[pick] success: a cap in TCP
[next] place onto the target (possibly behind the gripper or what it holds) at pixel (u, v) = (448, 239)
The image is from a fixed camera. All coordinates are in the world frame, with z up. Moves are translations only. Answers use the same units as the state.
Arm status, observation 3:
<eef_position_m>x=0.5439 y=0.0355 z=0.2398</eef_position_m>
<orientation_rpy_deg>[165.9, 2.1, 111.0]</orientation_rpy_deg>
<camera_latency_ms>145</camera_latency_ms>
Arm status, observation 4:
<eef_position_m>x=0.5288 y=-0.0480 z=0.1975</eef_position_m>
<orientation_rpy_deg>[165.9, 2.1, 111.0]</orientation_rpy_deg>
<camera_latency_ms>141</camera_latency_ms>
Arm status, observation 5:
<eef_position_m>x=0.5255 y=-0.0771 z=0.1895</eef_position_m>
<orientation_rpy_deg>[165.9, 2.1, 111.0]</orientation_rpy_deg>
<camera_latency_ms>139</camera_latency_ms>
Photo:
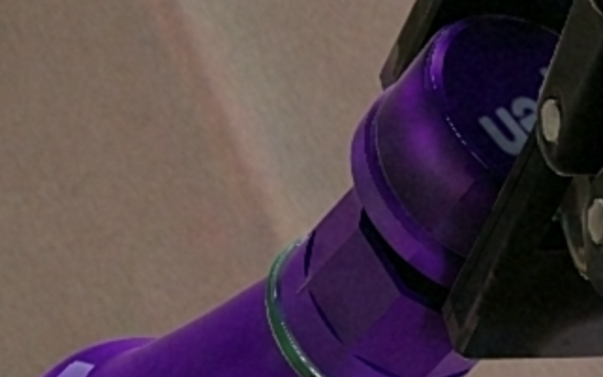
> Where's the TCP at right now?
x=0.5255 y=-0.0771 z=0.1895

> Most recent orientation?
[165.9, 2.1, 111.0]

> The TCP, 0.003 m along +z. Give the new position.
x=0.5255 y=-0.0771 z=0.1925

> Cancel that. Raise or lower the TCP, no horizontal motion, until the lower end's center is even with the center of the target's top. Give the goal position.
x=0.5255 y=-0.0771 z=0.1855

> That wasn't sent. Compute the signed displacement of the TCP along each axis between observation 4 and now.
x=-0.0033 y=-0.0291 z=-0.0080
